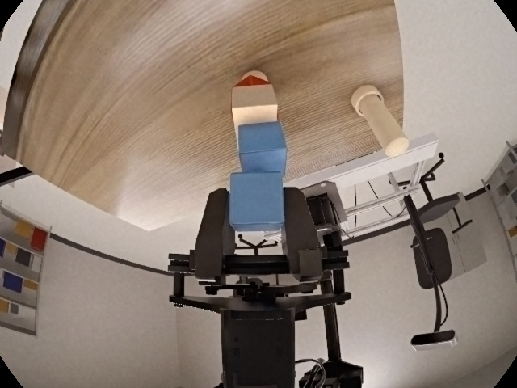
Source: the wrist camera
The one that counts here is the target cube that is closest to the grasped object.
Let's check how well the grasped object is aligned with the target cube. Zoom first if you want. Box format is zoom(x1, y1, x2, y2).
zoom(170, 110, 290, 230)
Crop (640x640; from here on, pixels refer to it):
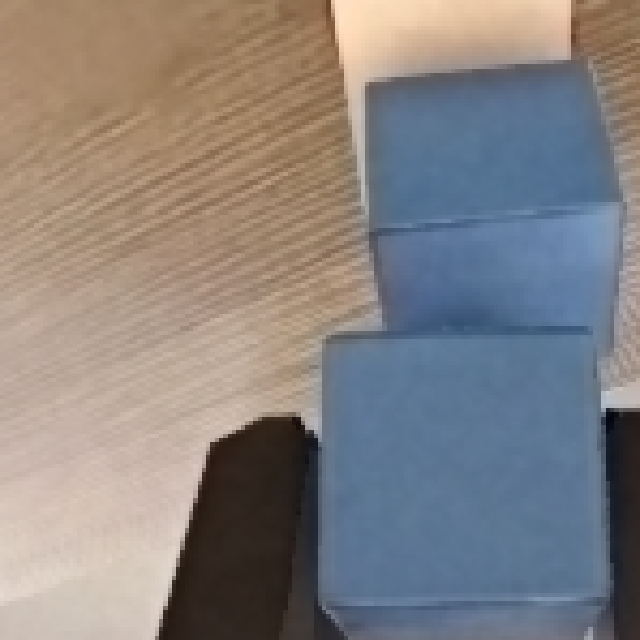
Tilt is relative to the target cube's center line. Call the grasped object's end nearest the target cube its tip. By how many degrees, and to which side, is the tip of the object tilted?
4° to the right
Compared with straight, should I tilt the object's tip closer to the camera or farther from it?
Farther from the camera.
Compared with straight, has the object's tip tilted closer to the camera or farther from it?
Closer to the camera.
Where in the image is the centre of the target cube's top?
(500, 299)
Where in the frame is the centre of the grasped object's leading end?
(460, 378)
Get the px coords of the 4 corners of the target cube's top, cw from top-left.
(362, 229), (629, 205), (615, 360), (392, 381)
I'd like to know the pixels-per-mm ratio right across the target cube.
8.2
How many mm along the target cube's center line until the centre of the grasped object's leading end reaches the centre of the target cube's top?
11 mm
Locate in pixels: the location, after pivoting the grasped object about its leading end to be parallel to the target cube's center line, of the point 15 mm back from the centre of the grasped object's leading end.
(470, 491)
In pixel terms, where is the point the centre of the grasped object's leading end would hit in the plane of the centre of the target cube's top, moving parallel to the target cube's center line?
(453, 302)
